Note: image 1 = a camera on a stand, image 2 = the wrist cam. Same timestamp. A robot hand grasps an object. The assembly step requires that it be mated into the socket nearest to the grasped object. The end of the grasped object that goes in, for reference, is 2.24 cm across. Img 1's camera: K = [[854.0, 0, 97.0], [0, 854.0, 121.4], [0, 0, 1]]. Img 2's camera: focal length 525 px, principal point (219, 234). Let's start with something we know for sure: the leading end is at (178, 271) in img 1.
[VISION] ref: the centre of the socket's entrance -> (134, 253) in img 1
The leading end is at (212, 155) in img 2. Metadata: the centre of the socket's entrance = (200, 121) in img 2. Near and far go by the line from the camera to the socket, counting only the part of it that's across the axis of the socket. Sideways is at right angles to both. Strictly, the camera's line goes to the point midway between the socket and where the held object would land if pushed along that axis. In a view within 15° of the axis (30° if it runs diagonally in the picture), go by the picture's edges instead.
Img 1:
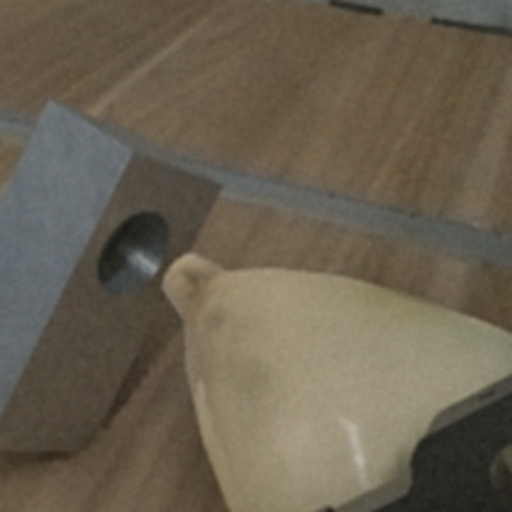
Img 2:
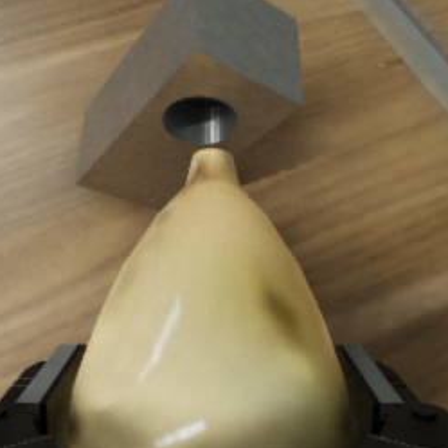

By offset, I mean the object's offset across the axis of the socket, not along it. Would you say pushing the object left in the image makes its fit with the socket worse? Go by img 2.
No
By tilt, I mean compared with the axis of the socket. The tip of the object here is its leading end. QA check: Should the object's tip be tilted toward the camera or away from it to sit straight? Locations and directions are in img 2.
The tip should be tilted 7.6° away from the camera.
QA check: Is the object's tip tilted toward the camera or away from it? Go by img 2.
The tip is tilted 7.6° toward the camera.
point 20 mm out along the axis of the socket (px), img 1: (188, 294)
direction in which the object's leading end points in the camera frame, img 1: [-0.59, -0.48, 0.64]
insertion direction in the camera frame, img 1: [-0.60, -0.37, 0.71]
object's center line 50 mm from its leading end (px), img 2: (211, 323)
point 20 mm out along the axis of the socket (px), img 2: (199, 177)
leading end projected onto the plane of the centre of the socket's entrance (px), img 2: (213, 121)
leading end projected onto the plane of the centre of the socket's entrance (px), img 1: (146, 247)
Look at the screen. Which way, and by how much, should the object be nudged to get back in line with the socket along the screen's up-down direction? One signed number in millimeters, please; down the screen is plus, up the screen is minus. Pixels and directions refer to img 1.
+3.0 mm
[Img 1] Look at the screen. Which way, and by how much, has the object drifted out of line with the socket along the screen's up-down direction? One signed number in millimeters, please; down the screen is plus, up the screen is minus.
-3.0 mm
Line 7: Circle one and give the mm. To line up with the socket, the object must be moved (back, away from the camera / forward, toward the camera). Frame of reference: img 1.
Forward, toward the camera, 2.5 mm
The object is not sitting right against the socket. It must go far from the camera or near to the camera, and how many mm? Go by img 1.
Near to the camera, by 2.5 mm.
